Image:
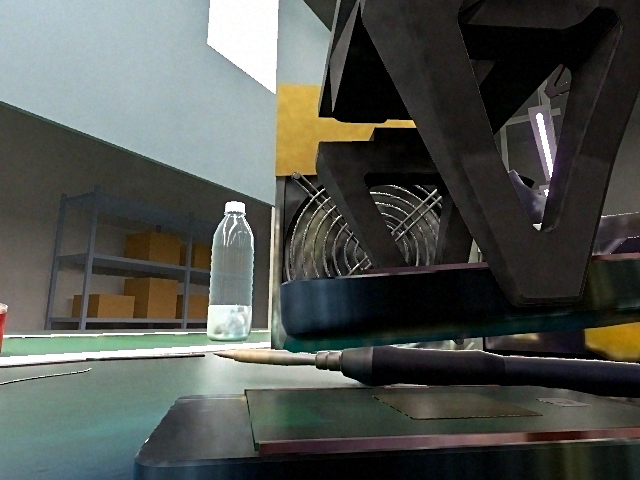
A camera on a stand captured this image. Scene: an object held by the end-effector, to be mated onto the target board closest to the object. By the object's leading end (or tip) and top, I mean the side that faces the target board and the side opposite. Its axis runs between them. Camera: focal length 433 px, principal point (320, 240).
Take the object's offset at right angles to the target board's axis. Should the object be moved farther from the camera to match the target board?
No
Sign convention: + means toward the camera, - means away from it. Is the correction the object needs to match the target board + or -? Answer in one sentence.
The correction is +.
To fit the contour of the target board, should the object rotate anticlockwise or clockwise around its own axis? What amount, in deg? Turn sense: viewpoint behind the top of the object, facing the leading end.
anticlockwise, 5°
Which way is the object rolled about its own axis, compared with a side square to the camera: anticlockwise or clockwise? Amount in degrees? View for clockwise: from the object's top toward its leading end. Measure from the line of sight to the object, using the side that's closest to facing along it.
anticlockwise, 27°
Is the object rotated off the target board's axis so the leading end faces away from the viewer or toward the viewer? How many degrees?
toward, 4°
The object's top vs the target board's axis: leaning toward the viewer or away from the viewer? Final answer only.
away
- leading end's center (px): (489, 332)
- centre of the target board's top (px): (440, 403)
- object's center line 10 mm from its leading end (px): (482, 295)
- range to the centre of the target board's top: 10.5 cm
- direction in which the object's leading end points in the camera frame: [0.09, 0.95, -0.29]
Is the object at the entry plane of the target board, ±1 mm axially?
no
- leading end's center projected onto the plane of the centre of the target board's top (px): (492, 391)
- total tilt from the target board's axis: 8°
